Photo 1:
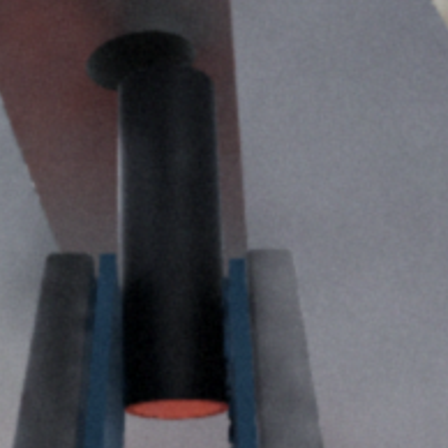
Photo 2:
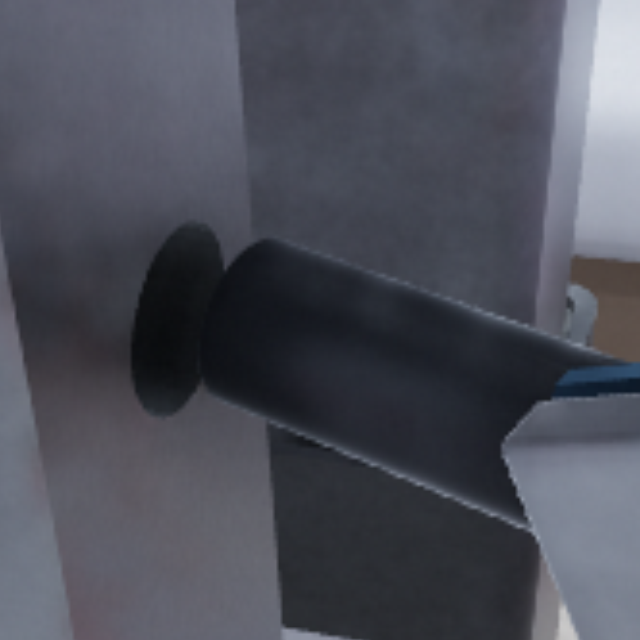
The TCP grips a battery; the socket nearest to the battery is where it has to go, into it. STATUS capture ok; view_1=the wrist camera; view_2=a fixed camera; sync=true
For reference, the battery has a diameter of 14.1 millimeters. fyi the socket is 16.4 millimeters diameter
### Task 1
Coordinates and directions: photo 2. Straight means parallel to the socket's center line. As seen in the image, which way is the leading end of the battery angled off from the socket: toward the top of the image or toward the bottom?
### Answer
top
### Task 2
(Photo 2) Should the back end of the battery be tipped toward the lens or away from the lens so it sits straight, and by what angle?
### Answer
Away from the lens, 3.9°
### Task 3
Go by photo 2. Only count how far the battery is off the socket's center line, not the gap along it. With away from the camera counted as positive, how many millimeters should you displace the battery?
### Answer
-3.0 mm
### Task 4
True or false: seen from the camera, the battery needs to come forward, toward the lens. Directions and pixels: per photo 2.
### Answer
True
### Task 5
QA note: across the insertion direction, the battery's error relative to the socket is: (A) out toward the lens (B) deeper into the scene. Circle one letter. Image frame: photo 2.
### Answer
B
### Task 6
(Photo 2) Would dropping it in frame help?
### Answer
Yes
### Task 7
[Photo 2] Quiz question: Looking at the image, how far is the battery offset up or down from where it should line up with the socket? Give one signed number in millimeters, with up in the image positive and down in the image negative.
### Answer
+1.5 mm
